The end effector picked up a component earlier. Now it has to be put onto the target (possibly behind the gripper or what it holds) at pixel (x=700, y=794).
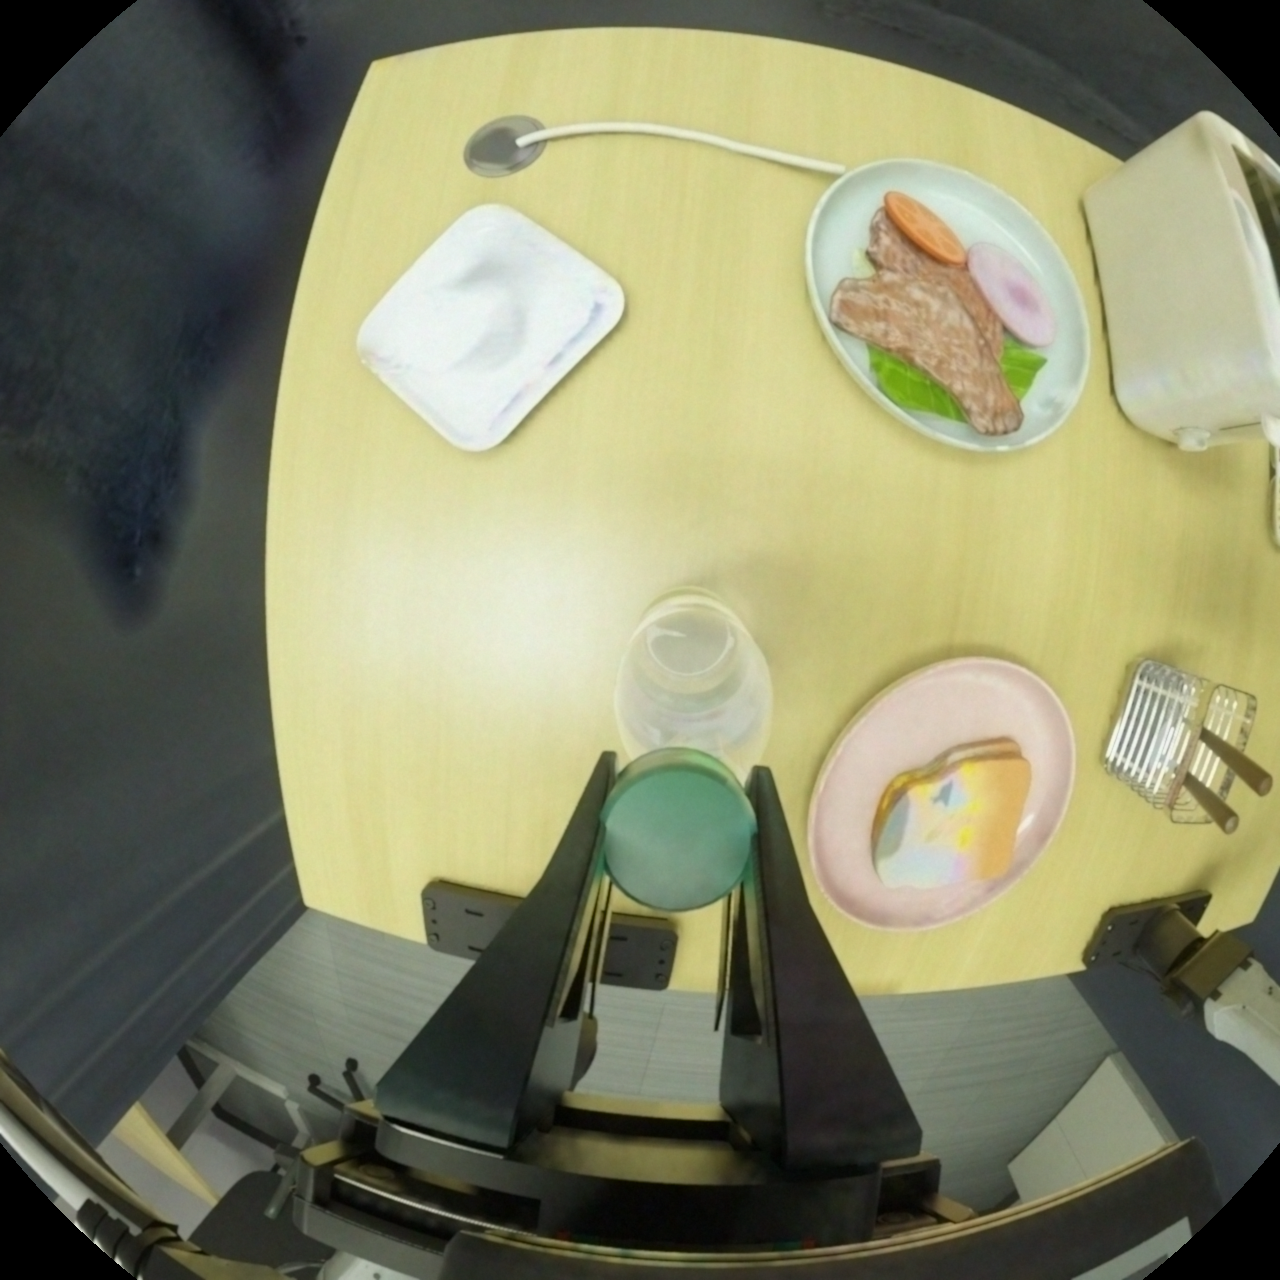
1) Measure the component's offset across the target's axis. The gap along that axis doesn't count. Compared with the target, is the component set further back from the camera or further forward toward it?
Further forward

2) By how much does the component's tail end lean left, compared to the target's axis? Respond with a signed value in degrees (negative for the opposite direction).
-2

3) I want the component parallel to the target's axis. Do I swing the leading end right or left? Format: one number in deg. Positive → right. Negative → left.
+2

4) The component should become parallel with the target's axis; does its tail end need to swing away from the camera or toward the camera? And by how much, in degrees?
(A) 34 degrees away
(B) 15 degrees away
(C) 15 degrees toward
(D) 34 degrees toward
B

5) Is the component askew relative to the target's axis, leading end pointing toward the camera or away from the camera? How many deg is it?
away, 15 degrees
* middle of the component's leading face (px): [675, 818]
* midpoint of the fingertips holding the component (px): [679, 777]
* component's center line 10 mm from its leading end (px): [676, 830]
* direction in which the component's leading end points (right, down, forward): [0.04, 0.07, 1.00]
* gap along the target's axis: 17.1 mm
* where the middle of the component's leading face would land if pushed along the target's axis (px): [676, 784]
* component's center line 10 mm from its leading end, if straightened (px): [675, 842]
